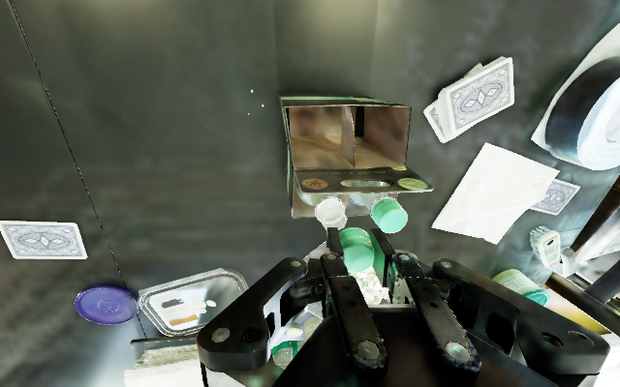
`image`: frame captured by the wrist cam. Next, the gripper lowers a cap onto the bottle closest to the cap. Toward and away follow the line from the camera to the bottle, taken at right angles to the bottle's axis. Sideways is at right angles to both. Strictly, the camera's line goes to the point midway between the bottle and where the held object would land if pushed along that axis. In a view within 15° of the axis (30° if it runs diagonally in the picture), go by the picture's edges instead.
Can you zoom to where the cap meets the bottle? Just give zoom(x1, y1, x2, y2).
zoom(290, 180, 390, 280)
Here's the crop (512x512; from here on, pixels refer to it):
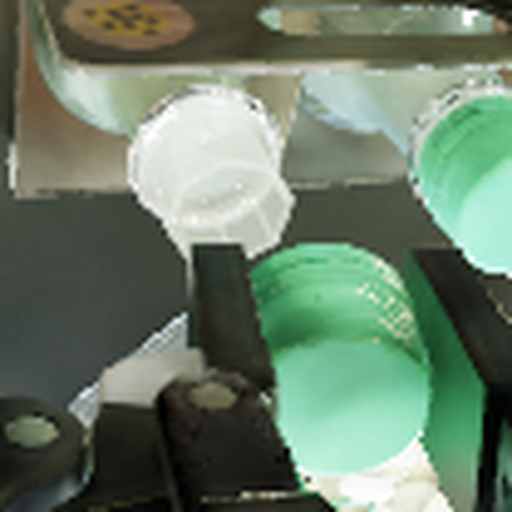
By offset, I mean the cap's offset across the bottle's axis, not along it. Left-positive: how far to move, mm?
5.8 mm
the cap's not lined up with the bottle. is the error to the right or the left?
to the right
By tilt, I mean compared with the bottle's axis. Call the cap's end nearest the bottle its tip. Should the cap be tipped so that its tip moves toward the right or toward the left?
Its tip should move toward the left.
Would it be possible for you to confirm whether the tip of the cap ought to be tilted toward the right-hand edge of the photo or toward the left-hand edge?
It ought to be tilted toward the left-hand edge.
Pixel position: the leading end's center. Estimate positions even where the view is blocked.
(318, 315)
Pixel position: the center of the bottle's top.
(229, 214)
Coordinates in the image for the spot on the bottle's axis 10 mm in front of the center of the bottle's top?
(245, 251)
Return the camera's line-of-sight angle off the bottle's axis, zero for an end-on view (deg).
37
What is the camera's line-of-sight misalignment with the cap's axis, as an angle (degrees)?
41
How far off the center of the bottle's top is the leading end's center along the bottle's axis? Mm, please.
28.4 mm
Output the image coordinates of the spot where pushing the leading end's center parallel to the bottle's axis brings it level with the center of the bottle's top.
(263, 201)
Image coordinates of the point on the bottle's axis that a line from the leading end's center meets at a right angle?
(279, 329)
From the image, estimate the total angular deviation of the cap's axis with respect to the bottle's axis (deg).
10
